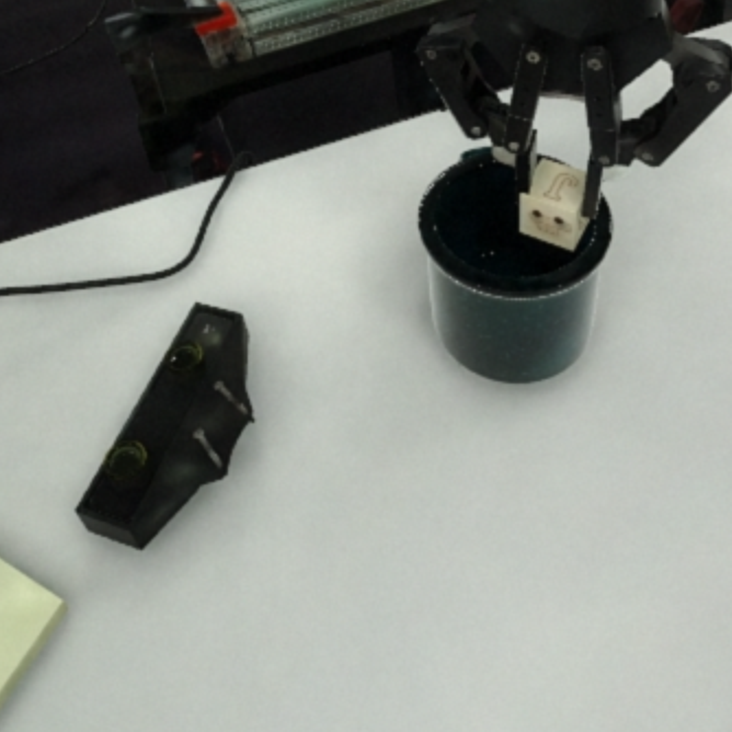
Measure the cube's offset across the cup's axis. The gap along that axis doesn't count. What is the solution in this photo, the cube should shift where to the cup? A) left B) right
A
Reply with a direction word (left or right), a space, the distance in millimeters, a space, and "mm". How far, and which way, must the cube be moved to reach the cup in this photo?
left 23 mm
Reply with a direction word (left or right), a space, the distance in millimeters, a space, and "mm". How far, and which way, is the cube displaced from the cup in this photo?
right 23 mm
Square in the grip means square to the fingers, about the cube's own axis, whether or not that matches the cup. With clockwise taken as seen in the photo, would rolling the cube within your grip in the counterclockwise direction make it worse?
No
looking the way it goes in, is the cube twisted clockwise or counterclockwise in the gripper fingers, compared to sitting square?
clockwise
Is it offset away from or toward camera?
Toward
